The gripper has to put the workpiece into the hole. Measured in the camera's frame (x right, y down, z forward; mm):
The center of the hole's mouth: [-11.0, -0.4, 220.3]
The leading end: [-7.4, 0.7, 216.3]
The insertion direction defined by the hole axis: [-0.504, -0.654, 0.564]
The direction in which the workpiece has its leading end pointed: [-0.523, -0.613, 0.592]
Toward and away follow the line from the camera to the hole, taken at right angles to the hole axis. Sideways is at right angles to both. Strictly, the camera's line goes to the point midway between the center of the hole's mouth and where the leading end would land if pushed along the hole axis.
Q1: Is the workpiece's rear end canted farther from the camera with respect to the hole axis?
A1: no
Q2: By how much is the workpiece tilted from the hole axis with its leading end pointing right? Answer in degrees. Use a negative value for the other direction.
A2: -2.2
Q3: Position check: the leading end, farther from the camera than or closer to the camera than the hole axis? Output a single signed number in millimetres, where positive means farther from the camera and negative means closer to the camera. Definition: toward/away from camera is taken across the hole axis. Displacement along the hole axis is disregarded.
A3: -1.7
